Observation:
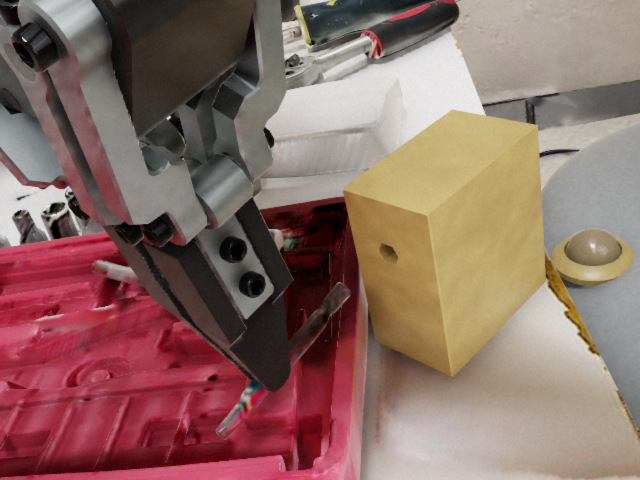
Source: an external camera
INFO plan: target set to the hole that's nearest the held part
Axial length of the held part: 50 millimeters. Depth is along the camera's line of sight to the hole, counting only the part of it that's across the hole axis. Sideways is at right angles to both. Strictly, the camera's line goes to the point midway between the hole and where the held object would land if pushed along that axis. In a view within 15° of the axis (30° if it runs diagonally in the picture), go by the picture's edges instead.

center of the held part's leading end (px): (345, 287)
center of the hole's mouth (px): (388, 253)
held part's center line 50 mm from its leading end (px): (218, 434)
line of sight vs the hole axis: 55.4°
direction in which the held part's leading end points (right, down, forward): [0.63, -0.69, 0.36]
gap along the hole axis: 18 mm
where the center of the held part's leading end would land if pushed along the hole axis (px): (388, 252)
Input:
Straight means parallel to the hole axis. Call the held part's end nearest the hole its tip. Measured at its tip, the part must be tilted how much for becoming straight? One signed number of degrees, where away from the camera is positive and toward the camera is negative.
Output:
+10.6°
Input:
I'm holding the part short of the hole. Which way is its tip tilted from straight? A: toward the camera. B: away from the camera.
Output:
A
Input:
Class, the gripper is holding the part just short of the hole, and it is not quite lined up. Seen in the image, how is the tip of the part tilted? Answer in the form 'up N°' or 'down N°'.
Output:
up 9.2°
